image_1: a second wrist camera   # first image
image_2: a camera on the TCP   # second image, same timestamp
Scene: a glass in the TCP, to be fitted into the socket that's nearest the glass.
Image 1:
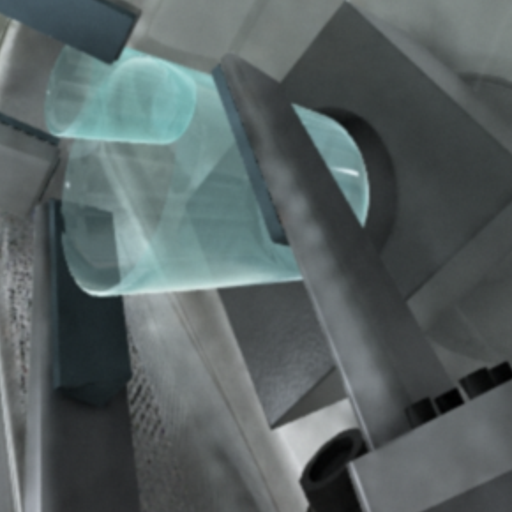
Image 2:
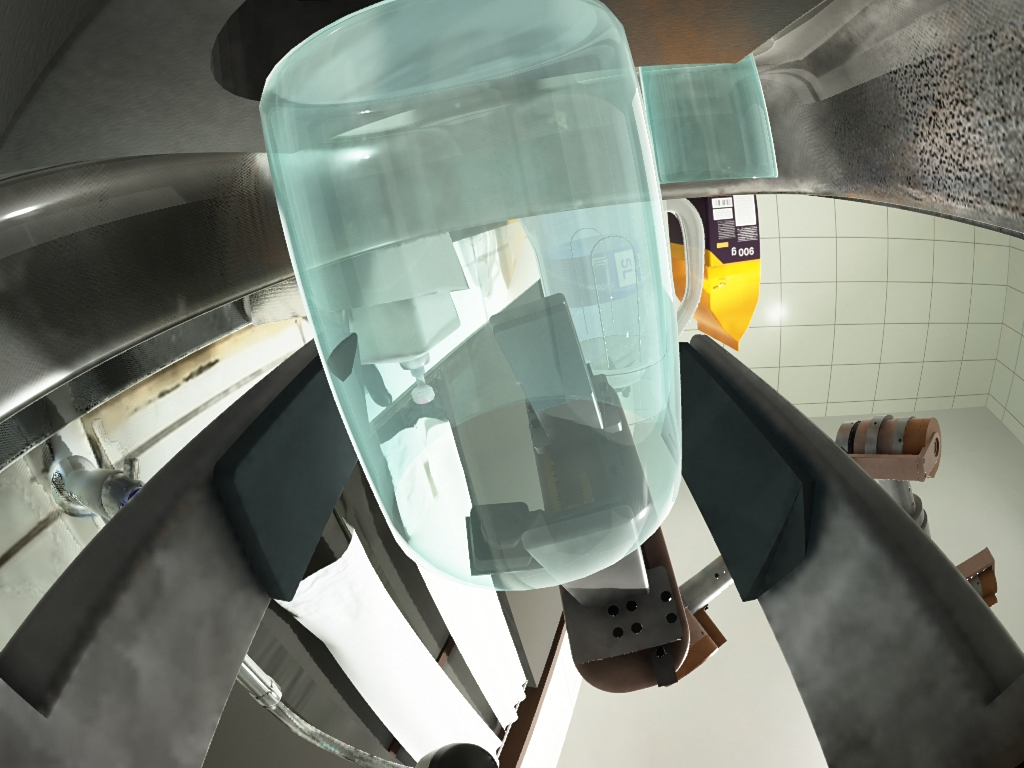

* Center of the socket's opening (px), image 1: (324, 187)
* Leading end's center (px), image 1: (307, 191)
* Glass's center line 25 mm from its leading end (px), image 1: (252, 183)
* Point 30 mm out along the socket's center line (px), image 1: (262, 182)
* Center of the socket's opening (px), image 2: (403, 36)
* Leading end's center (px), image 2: (438, 54)
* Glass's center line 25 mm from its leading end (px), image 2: (473, 215)
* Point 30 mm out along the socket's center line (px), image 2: (442, 230)
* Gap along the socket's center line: 3.9 mm
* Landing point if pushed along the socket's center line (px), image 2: (433, 31)
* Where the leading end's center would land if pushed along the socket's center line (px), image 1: (314, 191)

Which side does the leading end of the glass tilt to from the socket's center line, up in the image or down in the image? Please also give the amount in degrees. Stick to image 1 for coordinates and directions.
3° down

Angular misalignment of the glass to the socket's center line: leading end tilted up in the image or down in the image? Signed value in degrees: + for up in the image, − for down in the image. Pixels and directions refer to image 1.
-3

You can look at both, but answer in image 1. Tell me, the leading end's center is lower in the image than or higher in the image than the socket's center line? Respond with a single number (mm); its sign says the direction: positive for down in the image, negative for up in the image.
1.7

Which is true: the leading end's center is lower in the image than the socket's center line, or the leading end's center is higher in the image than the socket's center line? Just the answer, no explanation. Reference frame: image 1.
Lower

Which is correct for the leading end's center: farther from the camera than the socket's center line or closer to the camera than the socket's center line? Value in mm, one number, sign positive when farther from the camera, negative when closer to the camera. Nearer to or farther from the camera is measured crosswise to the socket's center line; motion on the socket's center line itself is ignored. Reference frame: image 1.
4.1

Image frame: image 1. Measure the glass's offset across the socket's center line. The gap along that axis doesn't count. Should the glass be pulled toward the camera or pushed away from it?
pulled

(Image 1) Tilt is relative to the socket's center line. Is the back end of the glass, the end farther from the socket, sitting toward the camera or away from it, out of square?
Away from it

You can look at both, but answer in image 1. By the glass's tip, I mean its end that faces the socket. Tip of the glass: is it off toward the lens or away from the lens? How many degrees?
Toward the lens, 2°

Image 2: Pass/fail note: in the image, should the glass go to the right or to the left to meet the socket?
To the left

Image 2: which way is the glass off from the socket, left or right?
right
